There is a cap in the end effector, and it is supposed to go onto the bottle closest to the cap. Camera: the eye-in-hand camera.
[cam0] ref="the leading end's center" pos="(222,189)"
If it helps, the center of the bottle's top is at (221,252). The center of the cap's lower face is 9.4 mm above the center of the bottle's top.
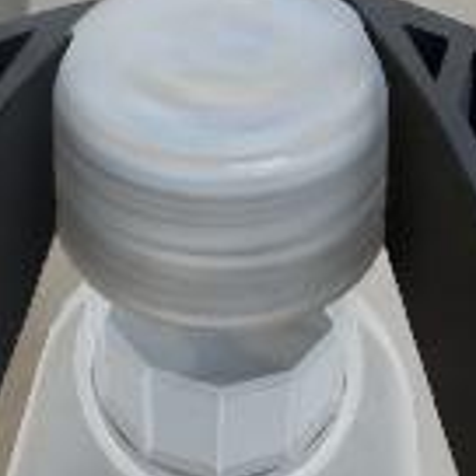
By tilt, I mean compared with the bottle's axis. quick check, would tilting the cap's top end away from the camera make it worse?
yes

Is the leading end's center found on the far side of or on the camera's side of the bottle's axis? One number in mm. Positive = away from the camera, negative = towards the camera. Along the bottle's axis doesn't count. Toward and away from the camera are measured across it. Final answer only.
2

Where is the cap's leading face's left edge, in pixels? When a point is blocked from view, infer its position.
(56,187)

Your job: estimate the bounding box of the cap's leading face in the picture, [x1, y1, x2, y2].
[53, 85, 391, 338]

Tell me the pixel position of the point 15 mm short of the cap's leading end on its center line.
(221,88)

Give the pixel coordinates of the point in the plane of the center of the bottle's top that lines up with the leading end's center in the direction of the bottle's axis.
(220,239)
